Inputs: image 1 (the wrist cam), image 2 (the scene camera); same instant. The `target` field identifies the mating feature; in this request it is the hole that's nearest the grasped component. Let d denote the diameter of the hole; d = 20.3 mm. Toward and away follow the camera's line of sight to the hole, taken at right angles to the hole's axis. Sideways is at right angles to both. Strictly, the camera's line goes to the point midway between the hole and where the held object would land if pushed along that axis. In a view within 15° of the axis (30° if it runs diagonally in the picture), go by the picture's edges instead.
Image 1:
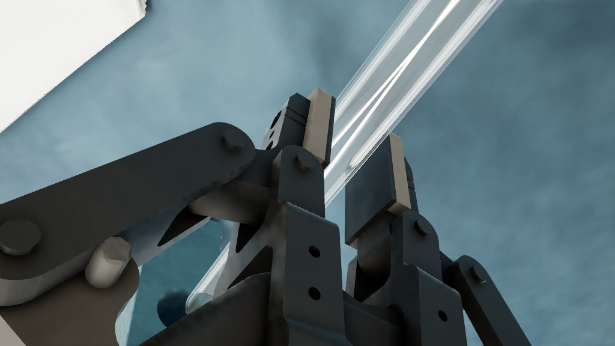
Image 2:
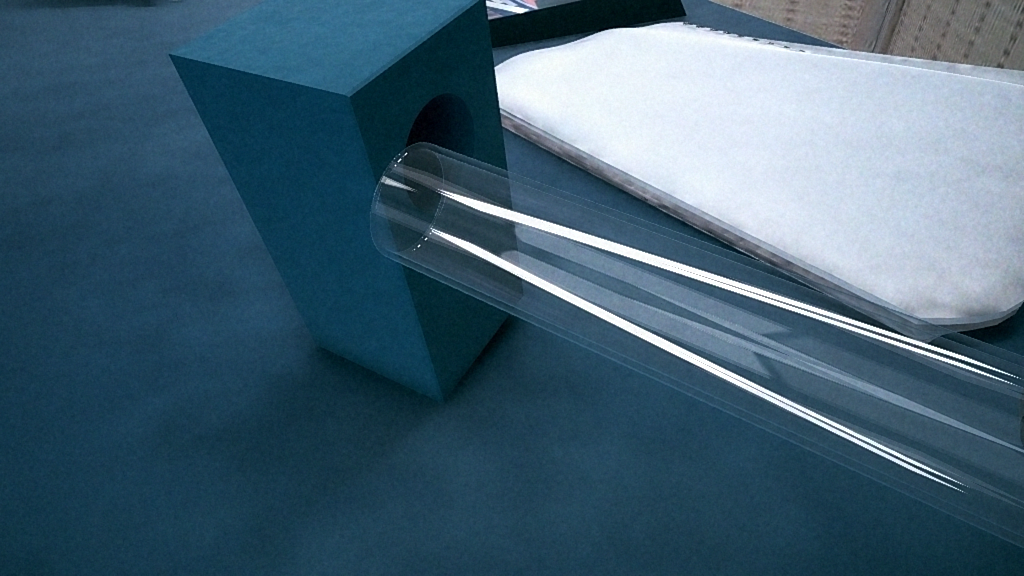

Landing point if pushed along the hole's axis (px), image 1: [206, 311]
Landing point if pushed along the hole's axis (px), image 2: [405, 199]
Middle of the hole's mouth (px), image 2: [441, 154]
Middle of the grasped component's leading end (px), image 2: [409, 200]
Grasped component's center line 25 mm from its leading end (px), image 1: [234, 276]
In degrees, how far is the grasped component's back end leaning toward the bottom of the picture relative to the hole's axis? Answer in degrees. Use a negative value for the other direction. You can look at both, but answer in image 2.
4
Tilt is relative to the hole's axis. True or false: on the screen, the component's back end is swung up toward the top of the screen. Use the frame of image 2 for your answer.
False
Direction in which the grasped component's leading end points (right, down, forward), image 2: [-0.85, -0.37, 0.37]
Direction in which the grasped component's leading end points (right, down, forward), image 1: [-0.54, 0.69, 0.48]
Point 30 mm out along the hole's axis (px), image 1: [211, 271]
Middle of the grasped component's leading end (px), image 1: [206, 310]
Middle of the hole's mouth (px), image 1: [181, 310]
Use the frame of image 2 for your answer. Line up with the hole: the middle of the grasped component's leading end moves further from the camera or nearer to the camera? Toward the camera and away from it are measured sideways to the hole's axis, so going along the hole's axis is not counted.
Further
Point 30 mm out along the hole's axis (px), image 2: [603, 197]
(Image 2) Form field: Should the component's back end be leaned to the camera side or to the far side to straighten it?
The back end should be leaned 2° to the camera side.
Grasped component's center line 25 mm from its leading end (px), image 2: [543, 255]
